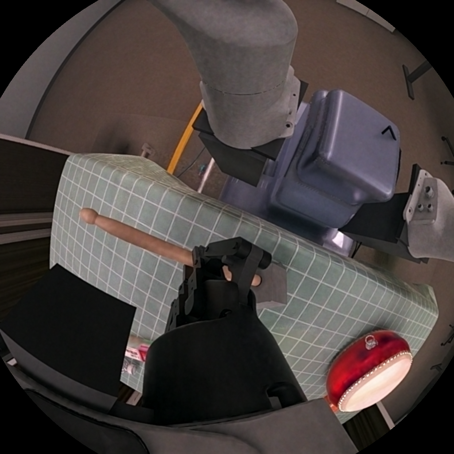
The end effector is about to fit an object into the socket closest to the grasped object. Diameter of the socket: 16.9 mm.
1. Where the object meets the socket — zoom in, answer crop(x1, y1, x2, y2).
crop(220, 230, 320, 330)
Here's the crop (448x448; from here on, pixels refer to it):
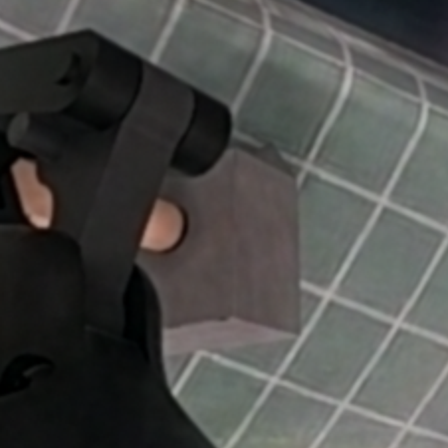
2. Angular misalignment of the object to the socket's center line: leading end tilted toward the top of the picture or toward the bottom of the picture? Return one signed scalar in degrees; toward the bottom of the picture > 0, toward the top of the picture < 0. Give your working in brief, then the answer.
Leading end at [168, 228]
50 mm back along its center line: [53, 192]
If it were straight, that would be at [54, 181]
The difference has a component of 10.2 px toward the bottom of the picture
At about 3.49 px/mm, that's 10.2 / 3.49 = 2.9 mm
Its back end leans asin(2.9 / 50) = 3° that way, so its leading end points toward the top of the picture
=> -3
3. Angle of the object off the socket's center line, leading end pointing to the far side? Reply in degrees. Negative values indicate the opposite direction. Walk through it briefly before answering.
Leading end at [168, 228]
50 mm back along its center line: [53, 192]
If it were straight, that would be at [54, 181]
The difference has a component of 2.8 px to the near side
At about 2.08 px/mm, that's 2.8 / 2.08 = 1.3 mm
Its back end leans asin(1.3 / 50) = 1° that way, so its leading end points to the far side
=> 1
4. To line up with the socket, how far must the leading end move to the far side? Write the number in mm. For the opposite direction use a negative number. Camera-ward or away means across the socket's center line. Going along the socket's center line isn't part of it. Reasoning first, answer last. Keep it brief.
Leading end at [168, 228], socket at [169, 228]
Gap along the axis ≈ 2.1 mm
Pushed straight in, it lands at [172, 229]
Its miss has a component of 3.9 px to the near side
Scale that way ≈ 2.16 px/mm
Offset = 3.9 / 2.16 = 1.8 mm
=> 1.8
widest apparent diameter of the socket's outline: 52 px
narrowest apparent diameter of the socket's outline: 36 px
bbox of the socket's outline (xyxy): [149, 203, 188, 253]
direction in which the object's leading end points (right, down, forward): [0.76, 0.39, 0.52]
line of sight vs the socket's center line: 45°
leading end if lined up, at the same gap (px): [164, 226]
